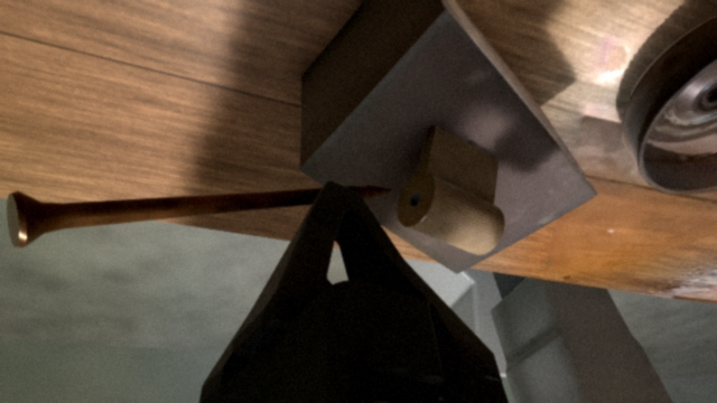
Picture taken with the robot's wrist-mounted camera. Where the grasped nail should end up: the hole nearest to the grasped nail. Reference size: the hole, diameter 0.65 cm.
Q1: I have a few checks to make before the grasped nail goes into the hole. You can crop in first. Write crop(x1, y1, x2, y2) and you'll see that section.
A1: crop(340, 140, 460, 260)
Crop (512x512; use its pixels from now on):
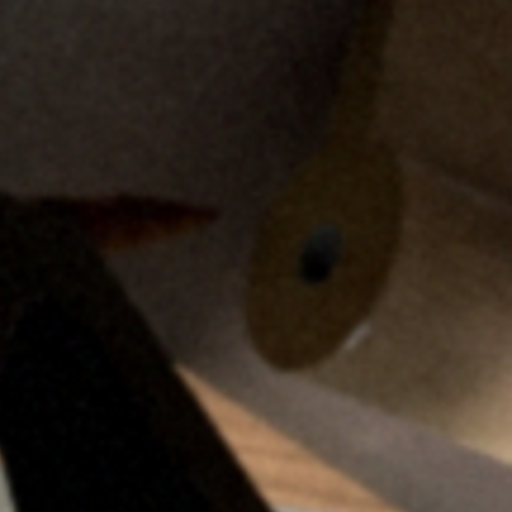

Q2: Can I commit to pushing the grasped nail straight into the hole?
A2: Not yet. Tilt the grasped nail's tail end 17° up in the image and 25° away from the camera, pivoting on its leading end. Move the grasped nail 0.6 mm up in the image and 2.3 mm toward the camera. Then guide it straight in.
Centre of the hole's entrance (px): (319, 254)
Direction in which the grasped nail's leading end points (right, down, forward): [0.67, -0.07, 0.74]
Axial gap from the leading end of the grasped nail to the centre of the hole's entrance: 12.2 mm
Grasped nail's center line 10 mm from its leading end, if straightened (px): (135, 180)
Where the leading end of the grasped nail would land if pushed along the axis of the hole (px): (305, 255)
